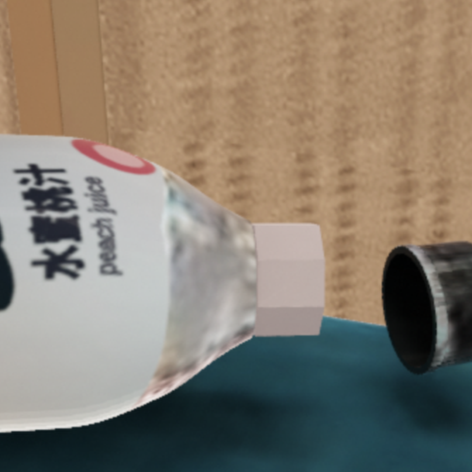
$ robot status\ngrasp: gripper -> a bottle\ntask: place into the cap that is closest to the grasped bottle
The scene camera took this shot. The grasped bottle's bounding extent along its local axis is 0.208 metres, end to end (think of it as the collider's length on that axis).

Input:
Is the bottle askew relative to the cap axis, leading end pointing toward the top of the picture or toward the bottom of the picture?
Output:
down

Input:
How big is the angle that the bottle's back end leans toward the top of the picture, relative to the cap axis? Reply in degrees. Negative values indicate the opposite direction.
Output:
+7.7

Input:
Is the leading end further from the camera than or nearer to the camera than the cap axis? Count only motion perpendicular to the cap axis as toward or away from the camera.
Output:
nearer

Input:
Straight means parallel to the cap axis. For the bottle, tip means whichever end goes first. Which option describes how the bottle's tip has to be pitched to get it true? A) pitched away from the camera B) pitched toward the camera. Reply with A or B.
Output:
A
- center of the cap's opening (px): x=408, y=310
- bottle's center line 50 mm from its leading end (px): x=103, y=281
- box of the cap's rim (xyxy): [384, 253, 433, 367]
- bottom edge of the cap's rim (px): x=416, y=368
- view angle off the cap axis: 66.6°
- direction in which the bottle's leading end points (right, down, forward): [0.98, -0.02, 0.19]
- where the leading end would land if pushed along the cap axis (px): x=414, y=263
